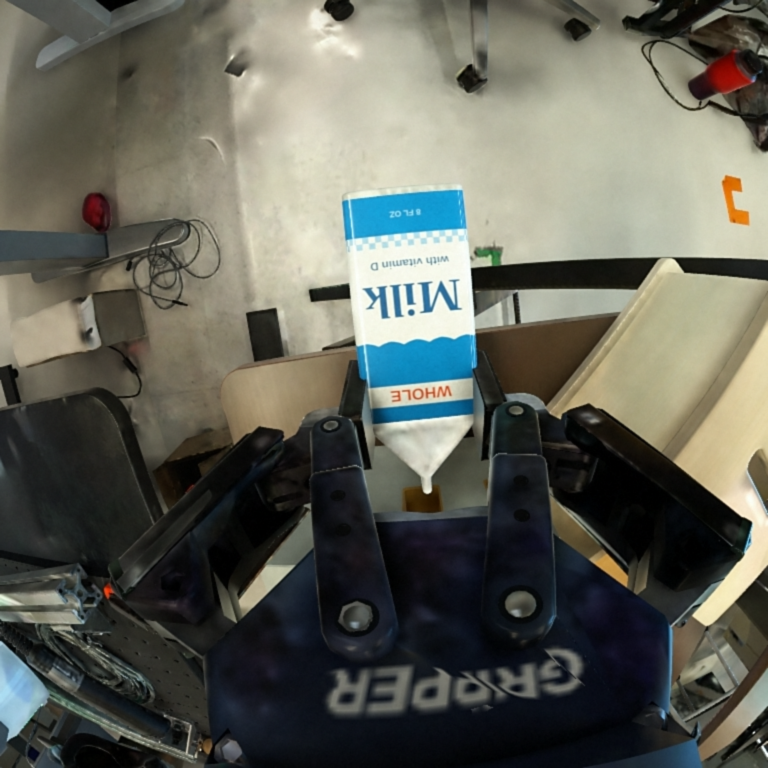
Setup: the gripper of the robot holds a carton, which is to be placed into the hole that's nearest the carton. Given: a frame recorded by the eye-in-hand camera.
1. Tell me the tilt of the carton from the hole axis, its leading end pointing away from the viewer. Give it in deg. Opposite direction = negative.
-1

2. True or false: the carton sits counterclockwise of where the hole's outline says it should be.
True.

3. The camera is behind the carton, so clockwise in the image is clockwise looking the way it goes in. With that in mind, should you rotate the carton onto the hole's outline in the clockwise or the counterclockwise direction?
Rotate it in the clockwise direction.

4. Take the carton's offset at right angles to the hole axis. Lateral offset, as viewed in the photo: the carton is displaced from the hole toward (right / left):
Right

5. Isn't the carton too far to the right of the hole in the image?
Yes

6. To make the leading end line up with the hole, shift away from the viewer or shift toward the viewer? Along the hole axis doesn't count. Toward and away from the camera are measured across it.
toward

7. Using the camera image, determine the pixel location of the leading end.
(423, 471)

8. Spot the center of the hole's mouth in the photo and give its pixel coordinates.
(422, 512)

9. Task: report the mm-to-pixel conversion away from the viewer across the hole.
1.3

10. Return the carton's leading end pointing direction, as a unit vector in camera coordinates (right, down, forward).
[0.10, 0.96, 0.26]

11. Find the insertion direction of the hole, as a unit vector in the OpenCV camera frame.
[0.12, 0.96, 0.27]

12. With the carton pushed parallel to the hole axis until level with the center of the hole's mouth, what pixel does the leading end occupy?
(427, 509)
